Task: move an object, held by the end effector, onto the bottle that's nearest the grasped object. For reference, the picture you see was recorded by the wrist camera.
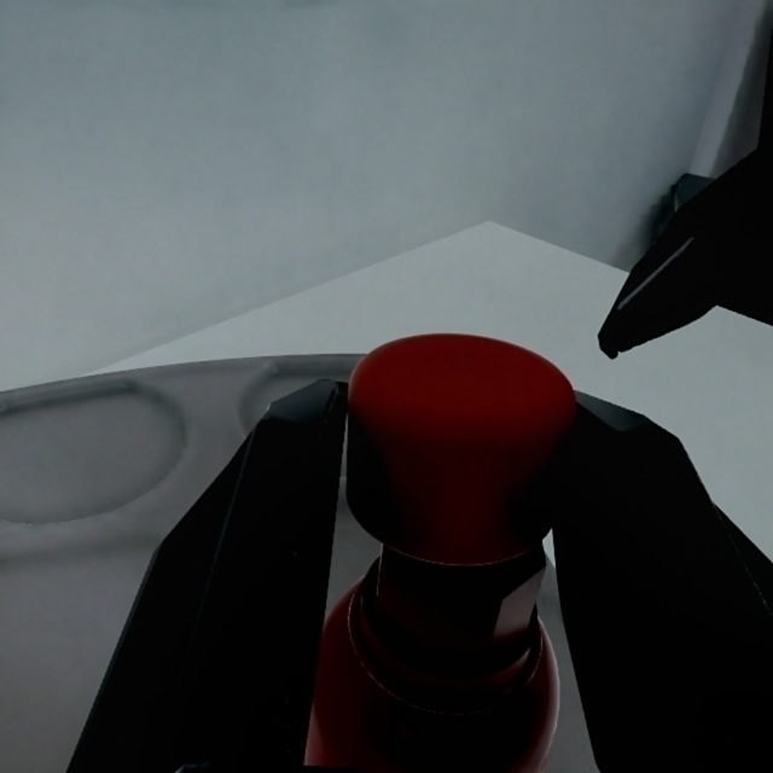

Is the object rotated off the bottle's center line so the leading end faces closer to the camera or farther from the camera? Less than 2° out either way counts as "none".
Closer

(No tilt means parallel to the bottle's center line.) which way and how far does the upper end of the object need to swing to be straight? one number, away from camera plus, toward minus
-6°

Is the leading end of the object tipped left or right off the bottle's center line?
Right

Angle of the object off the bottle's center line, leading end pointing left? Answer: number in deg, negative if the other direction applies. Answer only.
-3

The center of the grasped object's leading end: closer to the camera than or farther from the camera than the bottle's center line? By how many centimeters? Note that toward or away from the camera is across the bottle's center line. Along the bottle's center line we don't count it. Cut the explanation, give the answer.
0.2 cm farther

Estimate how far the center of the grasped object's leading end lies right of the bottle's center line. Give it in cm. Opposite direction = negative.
-0.3
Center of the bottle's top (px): (464, 531)
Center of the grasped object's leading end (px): (449, 495)
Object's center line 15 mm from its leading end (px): (459, 406)
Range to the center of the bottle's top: 10.7 cm
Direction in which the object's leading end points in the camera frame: [-0.05, 0.89, 0.46]
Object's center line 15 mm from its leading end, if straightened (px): (464, 413)
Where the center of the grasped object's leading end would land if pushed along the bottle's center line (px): (445, 518)
